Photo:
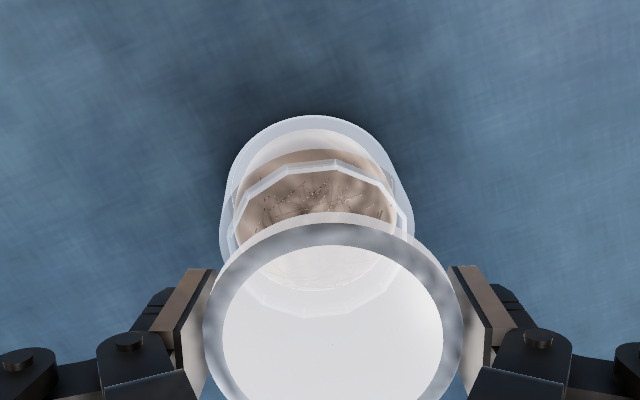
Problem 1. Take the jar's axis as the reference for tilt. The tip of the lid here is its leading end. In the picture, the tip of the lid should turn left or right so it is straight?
left
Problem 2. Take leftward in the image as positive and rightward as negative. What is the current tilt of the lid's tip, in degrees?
-4°
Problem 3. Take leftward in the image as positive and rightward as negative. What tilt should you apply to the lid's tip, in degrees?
4°
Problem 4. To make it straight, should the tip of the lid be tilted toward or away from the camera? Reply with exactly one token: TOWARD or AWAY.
TOWARD
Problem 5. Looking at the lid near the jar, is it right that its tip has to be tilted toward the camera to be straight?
Yes
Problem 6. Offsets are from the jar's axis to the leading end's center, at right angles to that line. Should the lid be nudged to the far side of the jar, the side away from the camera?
Yes
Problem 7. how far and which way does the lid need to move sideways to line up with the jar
0.6 mm left
